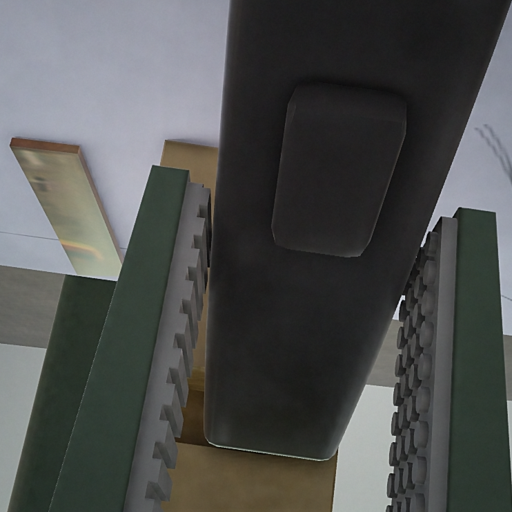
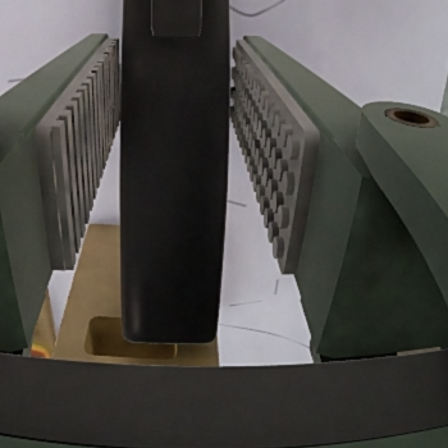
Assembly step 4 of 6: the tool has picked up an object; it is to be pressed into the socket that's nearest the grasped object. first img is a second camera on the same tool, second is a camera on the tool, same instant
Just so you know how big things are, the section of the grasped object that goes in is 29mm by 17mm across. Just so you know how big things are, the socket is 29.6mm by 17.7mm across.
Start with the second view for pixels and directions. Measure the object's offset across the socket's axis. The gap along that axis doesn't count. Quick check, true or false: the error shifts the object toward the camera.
True

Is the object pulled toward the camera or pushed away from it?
pulled

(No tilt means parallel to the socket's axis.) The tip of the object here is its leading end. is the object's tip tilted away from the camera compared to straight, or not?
no

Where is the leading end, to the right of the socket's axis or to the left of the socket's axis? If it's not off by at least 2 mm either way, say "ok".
right

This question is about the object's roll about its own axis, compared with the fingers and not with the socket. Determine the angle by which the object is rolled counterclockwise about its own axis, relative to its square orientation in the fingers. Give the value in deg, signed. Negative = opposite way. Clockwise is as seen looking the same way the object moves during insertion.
0

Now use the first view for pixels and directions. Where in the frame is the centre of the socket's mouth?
[219, 407]

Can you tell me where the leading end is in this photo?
[272, 418]

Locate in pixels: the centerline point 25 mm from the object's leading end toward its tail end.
[282, 372]

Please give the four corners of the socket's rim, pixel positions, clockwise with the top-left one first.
[161, 360], [288, 378], [278, 456], [147, 438]

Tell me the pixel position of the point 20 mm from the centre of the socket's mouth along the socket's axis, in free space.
[219, 392]

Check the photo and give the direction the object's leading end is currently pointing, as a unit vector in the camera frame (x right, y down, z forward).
[-0.08, 0.55, 0.83]

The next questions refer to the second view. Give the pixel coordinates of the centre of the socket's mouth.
[131, 337]

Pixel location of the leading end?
[169, 330]

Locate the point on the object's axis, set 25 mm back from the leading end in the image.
[171, 260]

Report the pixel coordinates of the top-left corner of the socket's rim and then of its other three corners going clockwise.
[90, 315], [177, 320], [176, 359], [82, 354]

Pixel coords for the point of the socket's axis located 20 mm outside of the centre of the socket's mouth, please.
[130, 293]

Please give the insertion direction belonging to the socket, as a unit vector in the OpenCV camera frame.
[-0.01, 0.90, 0.44]

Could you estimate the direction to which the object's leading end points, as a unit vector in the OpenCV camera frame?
[0.00, 0.97, 0.25]

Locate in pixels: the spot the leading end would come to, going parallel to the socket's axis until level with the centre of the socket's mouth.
[168, 342]

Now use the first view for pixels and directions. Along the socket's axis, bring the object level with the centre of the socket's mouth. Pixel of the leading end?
[270, 422]

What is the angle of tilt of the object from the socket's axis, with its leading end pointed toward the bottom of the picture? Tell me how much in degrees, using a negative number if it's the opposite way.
+12
